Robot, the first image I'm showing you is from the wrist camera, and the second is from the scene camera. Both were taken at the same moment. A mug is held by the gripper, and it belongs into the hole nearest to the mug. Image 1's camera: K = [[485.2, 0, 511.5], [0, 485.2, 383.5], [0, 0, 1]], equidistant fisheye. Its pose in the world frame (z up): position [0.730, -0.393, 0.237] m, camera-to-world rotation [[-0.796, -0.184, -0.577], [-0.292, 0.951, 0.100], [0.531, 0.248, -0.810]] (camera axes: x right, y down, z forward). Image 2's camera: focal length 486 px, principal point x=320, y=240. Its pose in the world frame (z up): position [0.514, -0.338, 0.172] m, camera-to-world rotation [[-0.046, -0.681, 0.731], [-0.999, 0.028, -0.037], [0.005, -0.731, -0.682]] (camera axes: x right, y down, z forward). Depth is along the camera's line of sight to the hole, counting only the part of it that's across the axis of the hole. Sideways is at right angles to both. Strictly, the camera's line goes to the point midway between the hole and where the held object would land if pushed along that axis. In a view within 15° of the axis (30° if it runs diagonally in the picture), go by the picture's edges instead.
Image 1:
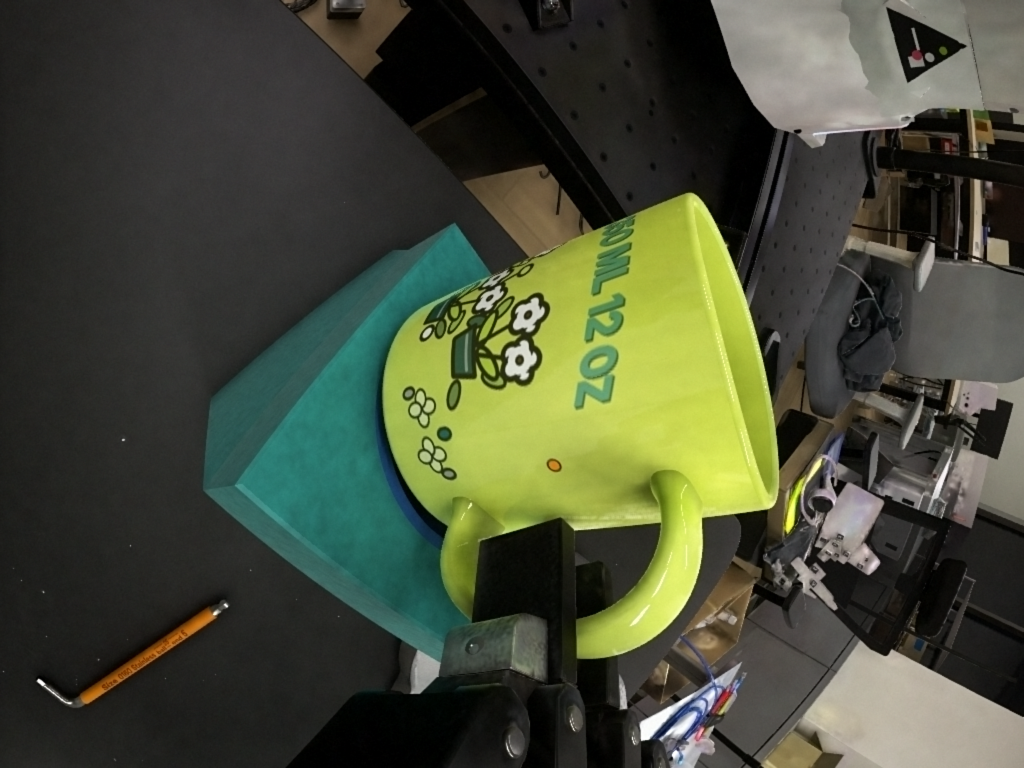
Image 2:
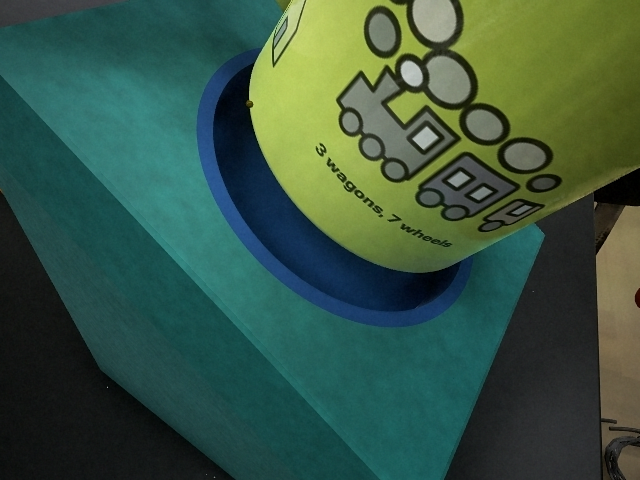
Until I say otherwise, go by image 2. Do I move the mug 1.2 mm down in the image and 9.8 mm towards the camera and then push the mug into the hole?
Yes. It's already straight, so go ahead.
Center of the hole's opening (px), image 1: x=479, y=432
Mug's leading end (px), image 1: x=472, y=415
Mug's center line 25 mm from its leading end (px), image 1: x=530, y=401
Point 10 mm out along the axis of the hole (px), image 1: x=500, y=428
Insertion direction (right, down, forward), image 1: [-0.78, 0.22, 0.58]
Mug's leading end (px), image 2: x=374, y=145
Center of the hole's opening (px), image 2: x=354, y=171
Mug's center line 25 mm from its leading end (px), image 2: x=432, y=91
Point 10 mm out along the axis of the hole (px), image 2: x=374, y=152
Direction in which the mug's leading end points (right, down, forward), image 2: [-0.52, 0.42, 0.74]
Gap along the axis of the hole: 4.7 mm
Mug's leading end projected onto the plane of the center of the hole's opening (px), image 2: x=365, y=154
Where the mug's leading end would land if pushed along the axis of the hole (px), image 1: x=462, y=418
